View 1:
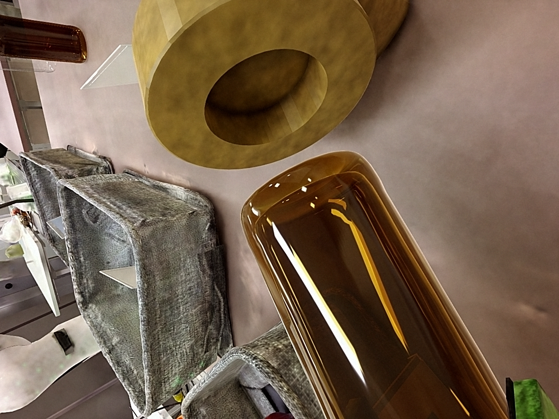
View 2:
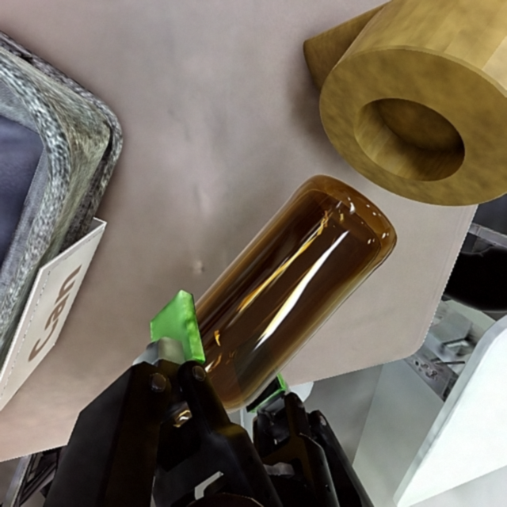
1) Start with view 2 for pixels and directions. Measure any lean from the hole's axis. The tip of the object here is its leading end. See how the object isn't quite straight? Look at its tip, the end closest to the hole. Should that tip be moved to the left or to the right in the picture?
Left
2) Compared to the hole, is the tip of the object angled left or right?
Right.
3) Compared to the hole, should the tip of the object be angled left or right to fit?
Left.
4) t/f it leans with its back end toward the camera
false
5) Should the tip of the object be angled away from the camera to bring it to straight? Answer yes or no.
yes
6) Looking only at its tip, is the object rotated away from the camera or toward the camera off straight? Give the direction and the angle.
Toward the camera, 5°
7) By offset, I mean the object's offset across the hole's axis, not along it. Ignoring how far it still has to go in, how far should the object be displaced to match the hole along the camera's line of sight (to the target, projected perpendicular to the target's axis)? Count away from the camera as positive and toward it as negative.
+1 mm
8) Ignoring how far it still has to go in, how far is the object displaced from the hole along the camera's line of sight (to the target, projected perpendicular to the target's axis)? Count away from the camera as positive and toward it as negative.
-1 mm
